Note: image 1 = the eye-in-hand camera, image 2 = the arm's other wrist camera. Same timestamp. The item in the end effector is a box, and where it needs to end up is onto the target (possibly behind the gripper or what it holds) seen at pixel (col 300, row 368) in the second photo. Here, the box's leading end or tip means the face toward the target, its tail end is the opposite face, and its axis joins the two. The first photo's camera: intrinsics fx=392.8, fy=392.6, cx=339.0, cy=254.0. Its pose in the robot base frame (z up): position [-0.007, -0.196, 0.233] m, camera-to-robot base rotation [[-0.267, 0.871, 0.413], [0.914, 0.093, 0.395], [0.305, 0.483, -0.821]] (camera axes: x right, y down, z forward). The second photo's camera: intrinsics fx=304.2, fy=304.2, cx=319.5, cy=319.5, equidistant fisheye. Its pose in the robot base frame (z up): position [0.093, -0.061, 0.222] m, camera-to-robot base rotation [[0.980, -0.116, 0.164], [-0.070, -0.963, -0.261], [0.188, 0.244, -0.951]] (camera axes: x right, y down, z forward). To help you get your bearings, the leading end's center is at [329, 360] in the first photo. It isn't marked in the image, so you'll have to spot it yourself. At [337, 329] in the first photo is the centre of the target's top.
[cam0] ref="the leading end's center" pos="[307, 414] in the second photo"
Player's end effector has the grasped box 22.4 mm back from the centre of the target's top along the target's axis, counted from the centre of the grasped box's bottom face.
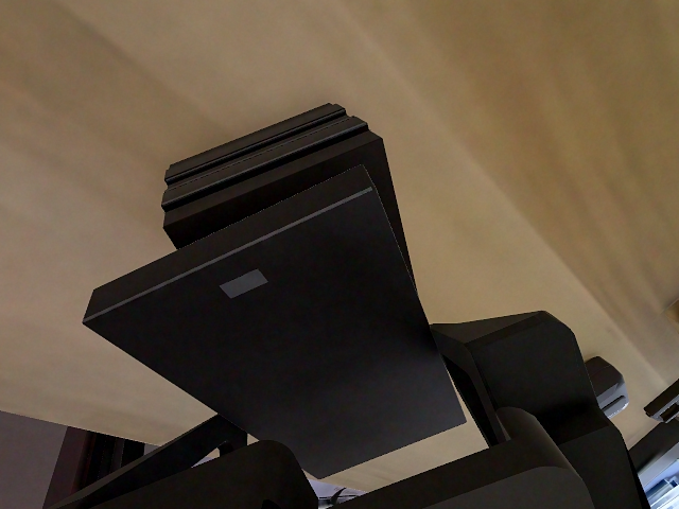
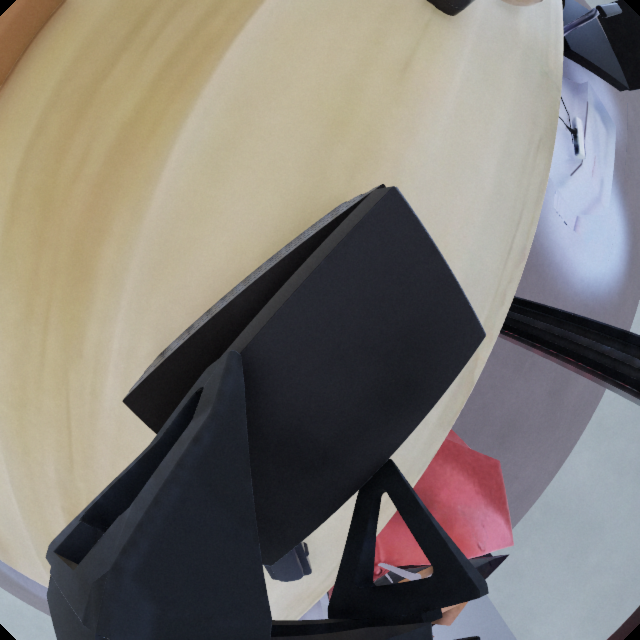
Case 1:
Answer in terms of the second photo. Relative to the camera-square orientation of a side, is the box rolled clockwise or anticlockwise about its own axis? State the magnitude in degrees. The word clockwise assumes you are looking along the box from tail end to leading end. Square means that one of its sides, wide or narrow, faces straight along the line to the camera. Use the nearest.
17° anticlockwise
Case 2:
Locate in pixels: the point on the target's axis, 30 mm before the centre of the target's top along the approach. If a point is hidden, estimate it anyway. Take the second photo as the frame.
[310, 399]
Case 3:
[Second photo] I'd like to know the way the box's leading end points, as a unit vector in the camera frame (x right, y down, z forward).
[-0.38, -0.25, 0.89]
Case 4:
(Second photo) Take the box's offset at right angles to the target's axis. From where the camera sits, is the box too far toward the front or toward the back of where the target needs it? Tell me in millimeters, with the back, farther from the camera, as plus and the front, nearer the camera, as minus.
+11.0 mm
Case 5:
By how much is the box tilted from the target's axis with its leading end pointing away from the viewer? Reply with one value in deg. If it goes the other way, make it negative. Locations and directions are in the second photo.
-4
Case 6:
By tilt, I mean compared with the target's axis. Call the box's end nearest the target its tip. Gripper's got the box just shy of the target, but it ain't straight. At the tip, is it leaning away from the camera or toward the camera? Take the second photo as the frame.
Toward
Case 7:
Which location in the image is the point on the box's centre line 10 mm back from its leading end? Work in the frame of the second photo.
[316, 427]
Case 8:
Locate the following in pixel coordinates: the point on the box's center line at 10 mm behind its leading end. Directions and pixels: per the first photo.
[334, 381]
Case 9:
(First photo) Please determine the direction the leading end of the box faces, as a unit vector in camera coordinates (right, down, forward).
[-0.21, -0.64, 0.73]
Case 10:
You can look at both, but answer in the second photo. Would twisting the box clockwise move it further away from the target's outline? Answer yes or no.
No
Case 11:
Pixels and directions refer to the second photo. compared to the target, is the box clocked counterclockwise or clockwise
counterclockwise
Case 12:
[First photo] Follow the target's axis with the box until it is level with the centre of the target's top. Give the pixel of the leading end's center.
[316, 327]
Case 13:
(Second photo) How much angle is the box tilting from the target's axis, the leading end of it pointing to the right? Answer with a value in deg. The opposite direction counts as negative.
-11
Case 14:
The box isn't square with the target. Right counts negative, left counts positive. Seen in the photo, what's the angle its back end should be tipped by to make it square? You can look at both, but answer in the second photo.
11°
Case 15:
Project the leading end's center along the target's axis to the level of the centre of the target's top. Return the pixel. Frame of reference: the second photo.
[300, 390]
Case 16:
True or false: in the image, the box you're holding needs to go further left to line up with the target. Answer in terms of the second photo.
False
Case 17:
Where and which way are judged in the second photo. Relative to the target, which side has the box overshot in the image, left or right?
Left
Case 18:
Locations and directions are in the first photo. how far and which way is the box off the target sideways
8.9 mm left
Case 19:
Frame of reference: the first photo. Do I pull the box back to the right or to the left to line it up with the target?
right
